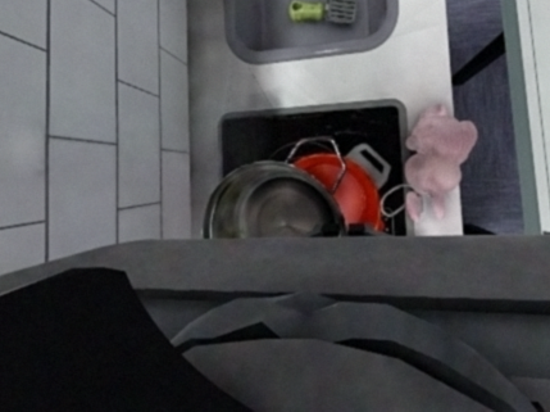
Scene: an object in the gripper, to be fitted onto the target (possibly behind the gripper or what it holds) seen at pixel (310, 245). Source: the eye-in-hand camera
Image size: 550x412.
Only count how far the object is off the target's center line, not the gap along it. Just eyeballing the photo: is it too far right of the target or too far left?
It's too far left.

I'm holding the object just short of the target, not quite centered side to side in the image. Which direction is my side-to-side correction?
Rightward.

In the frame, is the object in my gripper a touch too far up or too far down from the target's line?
up

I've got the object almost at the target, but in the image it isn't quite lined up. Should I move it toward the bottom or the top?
bottom

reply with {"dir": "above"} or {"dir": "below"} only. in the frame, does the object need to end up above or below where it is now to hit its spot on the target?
{"dir": "below"}

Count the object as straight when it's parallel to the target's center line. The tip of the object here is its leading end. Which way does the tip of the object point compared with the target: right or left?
Right

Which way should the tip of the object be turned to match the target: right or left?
Left

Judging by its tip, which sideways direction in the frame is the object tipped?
Right

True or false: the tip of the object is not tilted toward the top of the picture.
False
